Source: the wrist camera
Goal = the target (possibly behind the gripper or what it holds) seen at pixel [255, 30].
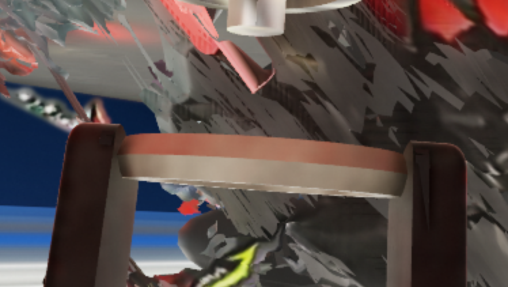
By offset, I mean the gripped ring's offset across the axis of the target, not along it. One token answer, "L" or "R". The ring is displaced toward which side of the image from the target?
R
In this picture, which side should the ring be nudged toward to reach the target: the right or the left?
It should be nudged toward the left.
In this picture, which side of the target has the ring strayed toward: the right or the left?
It has strayed toward the right.
